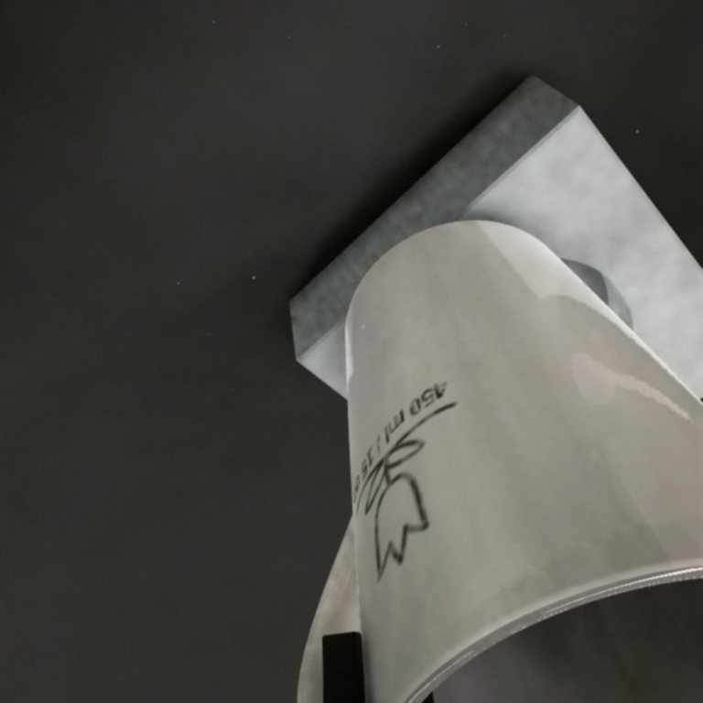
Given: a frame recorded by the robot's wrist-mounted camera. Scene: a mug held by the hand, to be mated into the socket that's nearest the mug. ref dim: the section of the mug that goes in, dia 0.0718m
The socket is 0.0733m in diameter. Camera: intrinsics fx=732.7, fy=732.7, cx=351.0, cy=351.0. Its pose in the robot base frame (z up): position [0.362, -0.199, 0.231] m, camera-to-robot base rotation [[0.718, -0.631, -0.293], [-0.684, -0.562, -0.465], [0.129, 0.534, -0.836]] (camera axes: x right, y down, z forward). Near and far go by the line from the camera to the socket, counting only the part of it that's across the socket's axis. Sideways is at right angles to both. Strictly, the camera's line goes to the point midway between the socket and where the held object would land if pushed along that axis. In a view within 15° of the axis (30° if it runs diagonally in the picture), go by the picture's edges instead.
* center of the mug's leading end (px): [457, 323]
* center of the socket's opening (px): [524, 359]
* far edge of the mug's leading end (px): [501, 398]
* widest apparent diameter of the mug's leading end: 229 px
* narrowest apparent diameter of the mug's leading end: 186 px
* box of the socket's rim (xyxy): [414, 257, 633, 445]
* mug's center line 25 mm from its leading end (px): [478, 371]
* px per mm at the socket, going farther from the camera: 2.4
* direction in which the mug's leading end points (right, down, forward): [-0.11, -0.55, 0.83]
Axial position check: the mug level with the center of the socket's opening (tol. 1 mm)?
no
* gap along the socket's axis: 0.63 cm
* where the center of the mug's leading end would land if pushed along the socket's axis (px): [452, 313]
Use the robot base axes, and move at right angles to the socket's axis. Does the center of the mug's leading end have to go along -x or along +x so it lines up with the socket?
+x
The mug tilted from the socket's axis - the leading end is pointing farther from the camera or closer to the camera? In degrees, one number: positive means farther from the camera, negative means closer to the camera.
0
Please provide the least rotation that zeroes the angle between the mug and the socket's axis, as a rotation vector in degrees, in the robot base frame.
[0, 2, 0]
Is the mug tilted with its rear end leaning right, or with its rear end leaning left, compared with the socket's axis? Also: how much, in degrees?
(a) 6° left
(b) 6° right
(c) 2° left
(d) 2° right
c
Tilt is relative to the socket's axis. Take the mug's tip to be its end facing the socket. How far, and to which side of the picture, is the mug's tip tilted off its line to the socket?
2° to the right
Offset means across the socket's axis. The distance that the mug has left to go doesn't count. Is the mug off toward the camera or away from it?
toward
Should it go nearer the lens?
No
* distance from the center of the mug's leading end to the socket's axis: 3.20 cm
